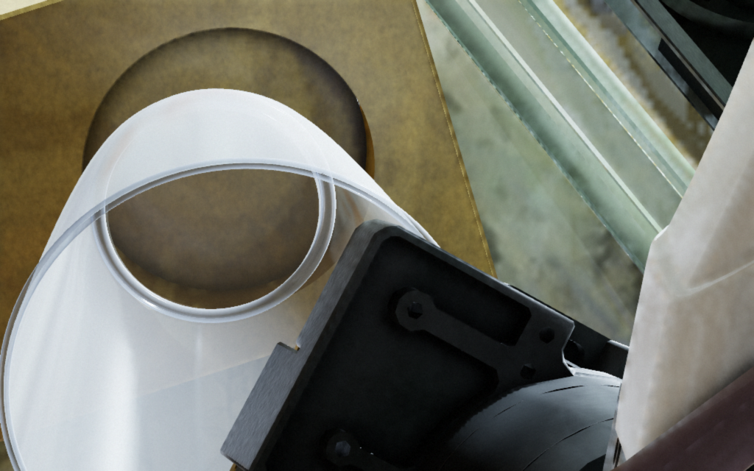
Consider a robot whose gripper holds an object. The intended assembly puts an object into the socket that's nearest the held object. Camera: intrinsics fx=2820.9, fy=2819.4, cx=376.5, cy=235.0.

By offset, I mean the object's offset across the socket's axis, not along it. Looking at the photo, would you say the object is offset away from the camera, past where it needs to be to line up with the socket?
Yes
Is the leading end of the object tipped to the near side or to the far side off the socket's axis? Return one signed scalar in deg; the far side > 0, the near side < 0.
-2
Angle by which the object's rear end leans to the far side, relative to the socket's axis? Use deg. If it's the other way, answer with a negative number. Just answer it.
2
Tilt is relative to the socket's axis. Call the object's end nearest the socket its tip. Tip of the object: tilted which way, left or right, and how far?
2° to the right
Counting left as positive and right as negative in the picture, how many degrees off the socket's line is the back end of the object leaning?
2°
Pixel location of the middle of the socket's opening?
(229, 170)
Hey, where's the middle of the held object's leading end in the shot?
(213, 206)
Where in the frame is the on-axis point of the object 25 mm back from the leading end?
(220, 248)
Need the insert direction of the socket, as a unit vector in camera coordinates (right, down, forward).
[-0.13, -0.29, 0.95]
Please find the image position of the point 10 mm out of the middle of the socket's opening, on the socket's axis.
(233, 184)
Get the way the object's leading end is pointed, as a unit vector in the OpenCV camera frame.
[-0.11, -0.33, 0.94]
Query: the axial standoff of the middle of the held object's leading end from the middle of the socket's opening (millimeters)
3.1
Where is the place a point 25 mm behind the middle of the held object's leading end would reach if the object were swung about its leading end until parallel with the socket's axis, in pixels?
(222, 242)
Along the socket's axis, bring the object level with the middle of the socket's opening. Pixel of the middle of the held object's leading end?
(212, 201)
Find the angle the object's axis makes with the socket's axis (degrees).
3
